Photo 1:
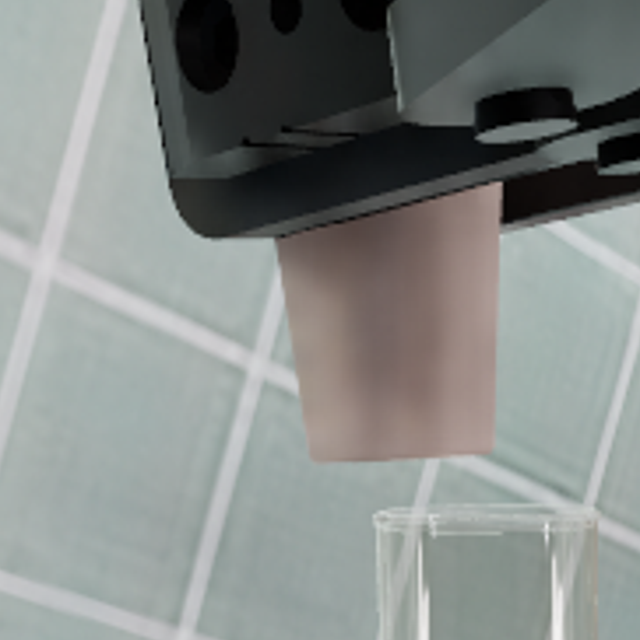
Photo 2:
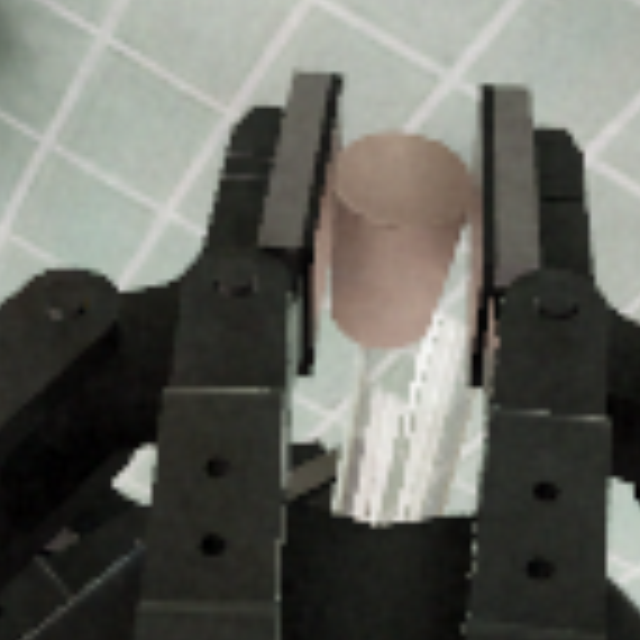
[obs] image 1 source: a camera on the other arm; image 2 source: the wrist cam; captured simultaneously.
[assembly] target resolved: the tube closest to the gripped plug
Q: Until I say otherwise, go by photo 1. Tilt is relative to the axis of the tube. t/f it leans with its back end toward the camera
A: false

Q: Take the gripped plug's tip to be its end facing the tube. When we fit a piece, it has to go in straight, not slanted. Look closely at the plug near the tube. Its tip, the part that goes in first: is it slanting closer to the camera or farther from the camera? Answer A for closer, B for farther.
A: A

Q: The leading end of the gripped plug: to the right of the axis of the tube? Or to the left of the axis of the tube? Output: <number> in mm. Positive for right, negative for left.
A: -7.0

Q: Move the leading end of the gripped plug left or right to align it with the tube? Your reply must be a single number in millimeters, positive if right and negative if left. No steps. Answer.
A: +7.0

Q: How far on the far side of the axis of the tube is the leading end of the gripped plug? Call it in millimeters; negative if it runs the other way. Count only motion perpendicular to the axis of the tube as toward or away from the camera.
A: -2.7

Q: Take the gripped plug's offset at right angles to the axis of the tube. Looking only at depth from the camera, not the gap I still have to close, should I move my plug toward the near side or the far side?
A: Toward the far side.
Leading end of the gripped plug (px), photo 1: [402, 459]
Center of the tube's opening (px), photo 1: [486, 511]
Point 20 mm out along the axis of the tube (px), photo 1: [483, 265]
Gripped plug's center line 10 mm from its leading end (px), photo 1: [394, 335]
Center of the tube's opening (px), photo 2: [422, 354]
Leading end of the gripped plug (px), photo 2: [381, 312]
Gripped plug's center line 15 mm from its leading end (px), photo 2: [392, 241]
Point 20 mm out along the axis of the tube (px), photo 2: [440, 267]
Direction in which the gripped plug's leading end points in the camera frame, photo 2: [-0.14, 0.80, 0.58]
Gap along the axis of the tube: 4.5 mm
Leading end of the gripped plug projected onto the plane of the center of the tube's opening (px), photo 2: [378, 331]
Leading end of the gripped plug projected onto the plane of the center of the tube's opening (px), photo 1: [403, 514]

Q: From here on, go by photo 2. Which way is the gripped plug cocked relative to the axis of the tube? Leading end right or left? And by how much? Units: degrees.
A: Right, 0.7°

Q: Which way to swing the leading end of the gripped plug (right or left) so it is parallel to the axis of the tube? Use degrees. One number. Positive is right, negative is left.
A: -0.7
